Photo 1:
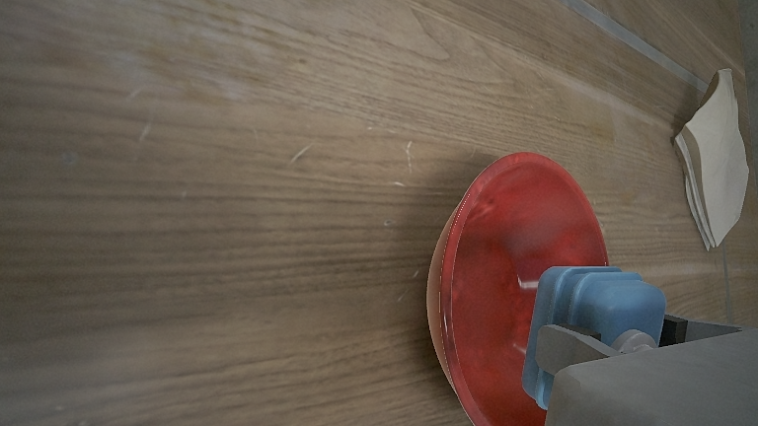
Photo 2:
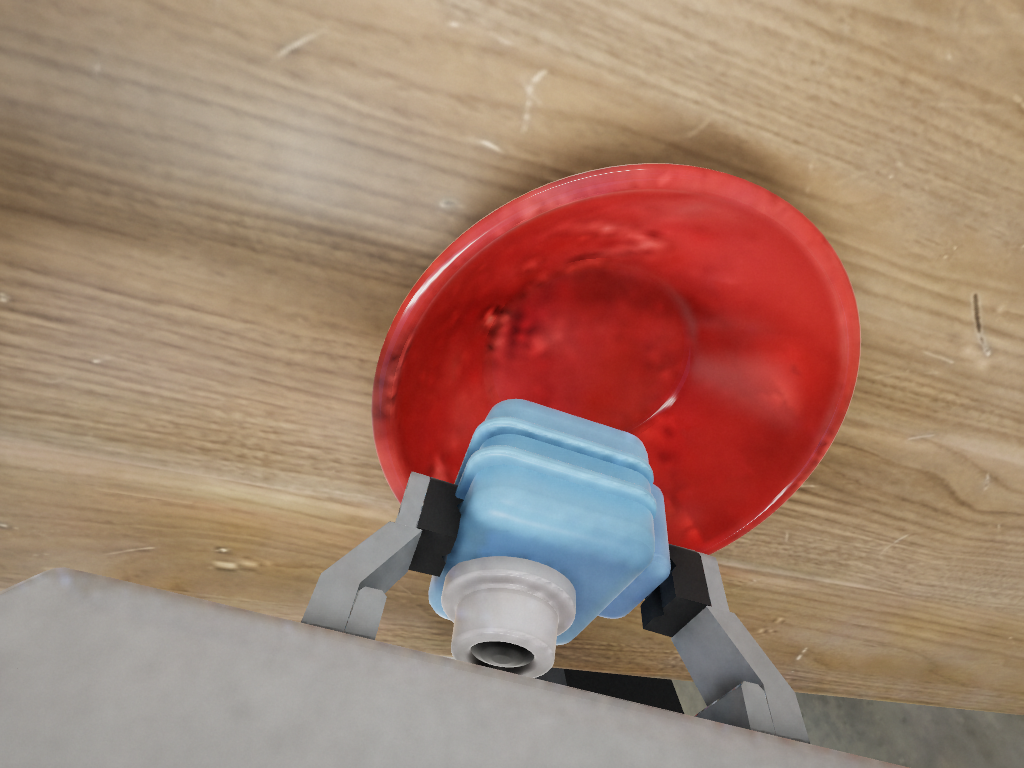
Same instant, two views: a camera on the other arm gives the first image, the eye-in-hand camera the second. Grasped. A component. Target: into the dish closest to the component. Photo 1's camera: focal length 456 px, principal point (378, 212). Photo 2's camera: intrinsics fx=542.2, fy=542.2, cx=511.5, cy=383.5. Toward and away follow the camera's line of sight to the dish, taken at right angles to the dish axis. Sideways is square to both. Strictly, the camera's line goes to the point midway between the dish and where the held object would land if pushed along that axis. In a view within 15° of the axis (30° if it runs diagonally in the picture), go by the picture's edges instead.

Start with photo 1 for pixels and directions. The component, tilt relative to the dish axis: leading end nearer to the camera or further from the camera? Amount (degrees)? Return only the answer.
6.4° further
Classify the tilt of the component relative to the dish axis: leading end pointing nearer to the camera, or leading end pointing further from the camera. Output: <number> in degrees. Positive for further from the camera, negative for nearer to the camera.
6.4
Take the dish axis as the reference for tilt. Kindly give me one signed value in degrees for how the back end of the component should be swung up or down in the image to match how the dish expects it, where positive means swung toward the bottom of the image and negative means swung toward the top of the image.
-16.3°
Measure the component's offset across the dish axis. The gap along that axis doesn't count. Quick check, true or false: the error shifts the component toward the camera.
True
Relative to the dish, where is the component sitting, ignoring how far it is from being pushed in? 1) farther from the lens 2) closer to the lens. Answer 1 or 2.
2
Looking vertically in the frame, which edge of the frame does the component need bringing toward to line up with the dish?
The top edge
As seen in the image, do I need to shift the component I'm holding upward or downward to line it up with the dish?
upward
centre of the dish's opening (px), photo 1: (545, 297)
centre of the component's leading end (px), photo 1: (557, 326)
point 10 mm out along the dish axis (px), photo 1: (562, 298)
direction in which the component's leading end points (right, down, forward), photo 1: [-0.50, -0.17, 0.85]
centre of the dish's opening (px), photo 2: (622, 423)
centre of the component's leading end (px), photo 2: (540, 475)
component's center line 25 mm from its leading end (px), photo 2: (533, 551)
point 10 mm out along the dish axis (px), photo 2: (631, 441)
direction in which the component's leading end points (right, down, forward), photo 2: [0.11, -0.67, 0.74]
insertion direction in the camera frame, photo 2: [-0.11, -0.50, 0.86]
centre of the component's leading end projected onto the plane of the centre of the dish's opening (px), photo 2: (528, 429)
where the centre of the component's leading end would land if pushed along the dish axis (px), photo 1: (514, 321)
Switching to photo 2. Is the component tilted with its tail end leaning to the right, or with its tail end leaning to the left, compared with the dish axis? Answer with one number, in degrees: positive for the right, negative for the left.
-16.0
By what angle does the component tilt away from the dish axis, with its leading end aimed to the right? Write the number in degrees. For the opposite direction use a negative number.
16.0
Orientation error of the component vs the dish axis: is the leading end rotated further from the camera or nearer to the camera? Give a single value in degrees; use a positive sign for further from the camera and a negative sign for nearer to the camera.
-7.1
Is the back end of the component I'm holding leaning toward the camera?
No.
